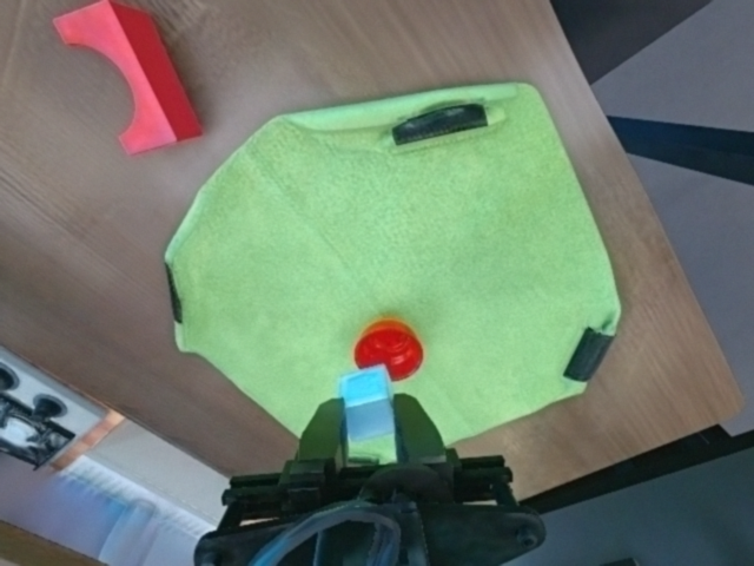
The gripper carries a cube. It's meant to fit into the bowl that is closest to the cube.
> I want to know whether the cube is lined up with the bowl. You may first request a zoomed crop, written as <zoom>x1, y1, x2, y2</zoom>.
<zoom>230, 180, 470, 420</zoom>
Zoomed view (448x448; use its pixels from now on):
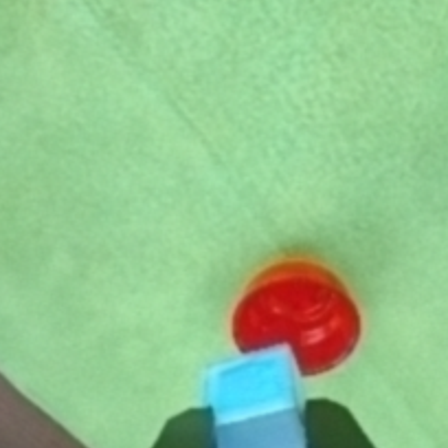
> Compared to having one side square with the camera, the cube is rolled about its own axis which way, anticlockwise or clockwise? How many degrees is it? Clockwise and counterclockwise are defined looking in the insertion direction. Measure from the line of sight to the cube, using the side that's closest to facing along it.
15° anticlockwise
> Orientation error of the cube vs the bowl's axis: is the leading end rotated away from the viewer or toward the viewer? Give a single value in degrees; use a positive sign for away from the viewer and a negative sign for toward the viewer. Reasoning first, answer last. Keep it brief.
Leading end at (258, 383)
20 mm back along its center line: (260, 439)
If it were straight, that would be at (254, 442)
The difference has a component of 2.9 px toward the viewer
At about 2.76 px/mm, that's 2.9 / 2.76 = 1.1 mm
Its back end leans asin(1.1 / 20) = 3° that way, so its leading end points away from the viewer
Answer: 3
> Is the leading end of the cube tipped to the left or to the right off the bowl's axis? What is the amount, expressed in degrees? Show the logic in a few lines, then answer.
Leading end at (258, 383)
20 mm back along its center line: (260, 439)
If it were straight, that would be at (254, 442)
The difference has a component of 6.0 px to the right
At about 3.98 px/mm, that's 6.0 / 3.98 = 1.5 mm
Its back end leans asin(1.5 / 20) = 4° that way, so its leading end points to the left
Answer: 4° left
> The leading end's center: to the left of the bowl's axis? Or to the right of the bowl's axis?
left
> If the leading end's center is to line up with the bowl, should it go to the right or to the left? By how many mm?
11.5 mm right
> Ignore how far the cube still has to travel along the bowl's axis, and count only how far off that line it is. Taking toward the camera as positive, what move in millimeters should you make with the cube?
-23.8 mm
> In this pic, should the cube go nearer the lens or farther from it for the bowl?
Farther
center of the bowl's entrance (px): (296, 329)
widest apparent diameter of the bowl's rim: 116 px
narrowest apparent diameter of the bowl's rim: 90 px
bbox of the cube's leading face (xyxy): [203, 340, 310, 423]
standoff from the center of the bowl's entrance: 50.5 mm
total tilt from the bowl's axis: 5°
